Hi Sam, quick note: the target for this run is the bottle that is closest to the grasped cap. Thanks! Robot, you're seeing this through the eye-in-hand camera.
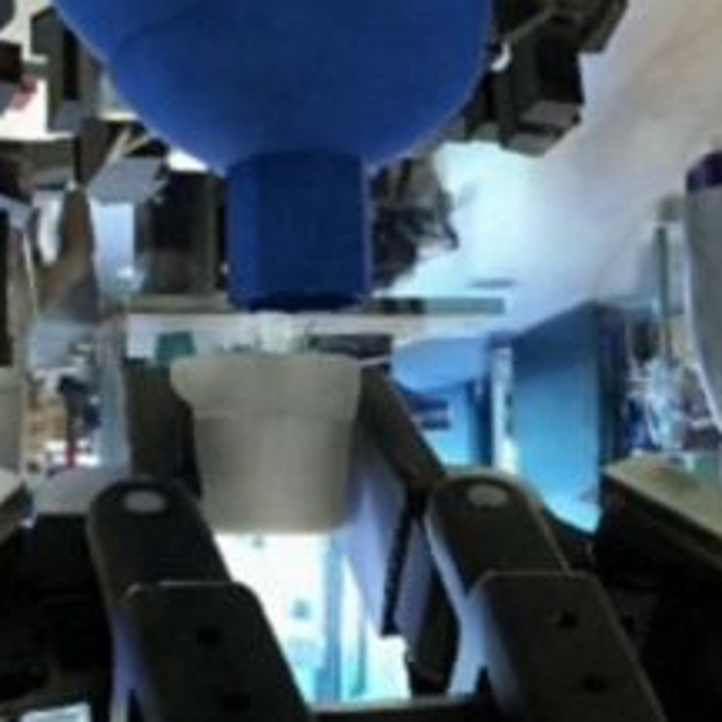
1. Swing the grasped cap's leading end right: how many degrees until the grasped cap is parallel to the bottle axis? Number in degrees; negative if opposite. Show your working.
Leading end at (265, 361)
20 mm back along its center line: (263, 511)
If it were straight, that would be at (264, 511)
The difference has a component of 1.5 px left
At about 7.52 px/mm, that's 1.5 / 7.52 = 0.2 mm
Its tail end leans asin(0.2 / 20) = 1° that way, so its leading end points right
Final answer: -1
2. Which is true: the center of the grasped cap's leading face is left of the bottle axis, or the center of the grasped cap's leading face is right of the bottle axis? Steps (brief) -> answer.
Leading end at (265, 361), bottle at (301, 303)
Gap along the axis ≈ 7.9 mm
Pushed straight on, it lands at (264, 302)
Its miss has a component of 36.7 px left
Scale that way ≈ 7.36 px/mm
Offset = 36.7 / 7.36 = 5.0 mm
Final answer: left
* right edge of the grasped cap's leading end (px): (359, 360)
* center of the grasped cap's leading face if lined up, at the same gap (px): (302, 361)
